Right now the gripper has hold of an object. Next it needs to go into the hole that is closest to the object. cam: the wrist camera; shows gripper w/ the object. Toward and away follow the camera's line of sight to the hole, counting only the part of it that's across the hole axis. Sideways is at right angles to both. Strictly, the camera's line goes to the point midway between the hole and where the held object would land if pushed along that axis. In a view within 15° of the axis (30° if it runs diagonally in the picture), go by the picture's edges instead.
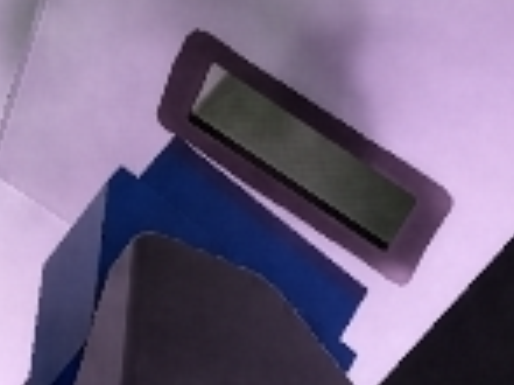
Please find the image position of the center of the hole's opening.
[299, 158]
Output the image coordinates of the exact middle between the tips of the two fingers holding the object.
[154, 339]
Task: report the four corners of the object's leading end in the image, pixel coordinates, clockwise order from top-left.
[175, 134], [369, 290], [320, 343], [131, 191]
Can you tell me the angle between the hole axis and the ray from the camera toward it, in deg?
48
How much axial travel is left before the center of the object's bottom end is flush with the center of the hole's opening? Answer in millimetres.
9.5 mm
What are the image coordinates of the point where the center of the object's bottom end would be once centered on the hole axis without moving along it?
[240, 231]
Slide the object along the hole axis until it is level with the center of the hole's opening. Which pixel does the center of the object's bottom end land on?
[307, 167]
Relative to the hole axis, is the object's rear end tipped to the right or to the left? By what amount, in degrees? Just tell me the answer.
2° right
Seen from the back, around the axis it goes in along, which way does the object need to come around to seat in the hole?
Counterclockwise
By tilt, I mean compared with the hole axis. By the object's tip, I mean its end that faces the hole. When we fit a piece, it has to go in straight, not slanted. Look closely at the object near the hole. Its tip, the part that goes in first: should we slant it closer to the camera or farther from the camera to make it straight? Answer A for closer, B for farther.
A
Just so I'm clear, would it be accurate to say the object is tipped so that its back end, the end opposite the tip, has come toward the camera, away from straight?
Yes
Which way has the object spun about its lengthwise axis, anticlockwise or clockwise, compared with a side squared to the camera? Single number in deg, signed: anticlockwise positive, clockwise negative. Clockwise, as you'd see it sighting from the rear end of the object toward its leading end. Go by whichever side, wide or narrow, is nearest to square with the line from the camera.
-3
